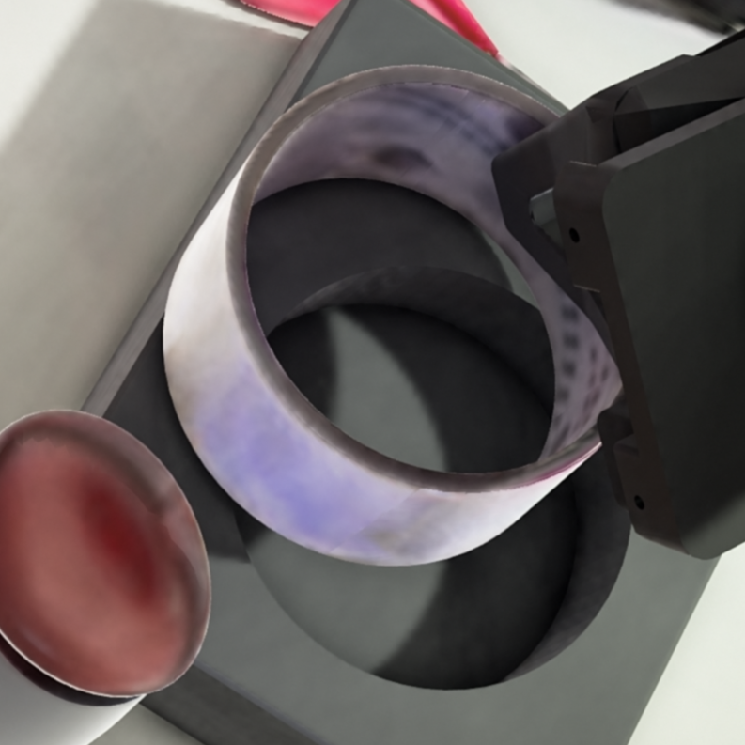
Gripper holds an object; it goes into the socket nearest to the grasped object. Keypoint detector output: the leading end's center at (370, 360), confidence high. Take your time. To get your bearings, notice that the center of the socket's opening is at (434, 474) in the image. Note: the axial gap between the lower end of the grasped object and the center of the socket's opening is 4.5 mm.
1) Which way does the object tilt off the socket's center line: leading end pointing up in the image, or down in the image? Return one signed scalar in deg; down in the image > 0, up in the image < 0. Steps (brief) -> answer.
Leading end at (370, 360)
30 mm back along its center line: (424, 301)
If it were straight, that would be at (430, 316)
The difference has a component of 14.1 px up in the image
At about 5.43 px/mm, that's 14.1 / 5.43 = 2.6 mm
Its tail end leans asin(2.6 / 30) = 5° that way, so its leading end points down in the image
Answer: 5
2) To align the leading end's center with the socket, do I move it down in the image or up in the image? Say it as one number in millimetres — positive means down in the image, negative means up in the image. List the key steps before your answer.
Leading end at (370, 360), socket at (434, 474)
Gap along the axis ≈ 4.5 mm
Pushed straight in, it lands at (362, 366)
Its miss has a component of 101.6 px up in the image
Scale that way ≈ 5.2 px/mm
Offset = 101.6 / 5.2 = 19.5 mm
Answer: 19.5
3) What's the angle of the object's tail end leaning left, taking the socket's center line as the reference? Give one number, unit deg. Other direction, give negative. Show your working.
Leading end at (370, 360)
30 mm back along its center line: (424, 301)
If it were straight, that would be at (430, 316)
The difference has a component of 5.8 px left
At about 5.31 px/mm, that's 5.8 / 5.31 = 1.1 mm
Its tail end leans asin(1.1 / 30) = 2° that way, so its leading end points right
Answer: 2
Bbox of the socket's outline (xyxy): [227, 266, 632, 690]
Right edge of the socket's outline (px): (633, 493)
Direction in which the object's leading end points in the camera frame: [-0.32, 0.33, 0.89]
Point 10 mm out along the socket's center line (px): (454, 462)
